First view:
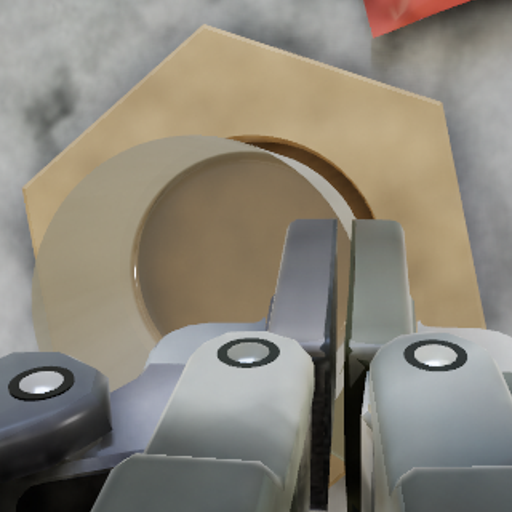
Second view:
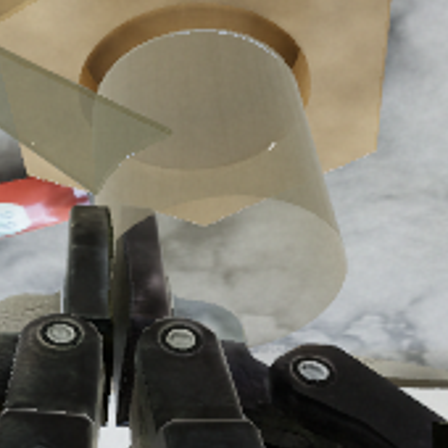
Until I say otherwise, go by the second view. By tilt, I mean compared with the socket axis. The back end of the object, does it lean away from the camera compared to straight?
No

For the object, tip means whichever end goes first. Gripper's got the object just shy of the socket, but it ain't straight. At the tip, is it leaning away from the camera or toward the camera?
Away

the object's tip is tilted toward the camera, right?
no

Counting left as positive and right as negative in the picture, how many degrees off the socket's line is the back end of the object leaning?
-3°

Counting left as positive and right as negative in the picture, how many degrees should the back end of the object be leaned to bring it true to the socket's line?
3°

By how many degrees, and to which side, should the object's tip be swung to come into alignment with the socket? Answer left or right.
3 degrees, right
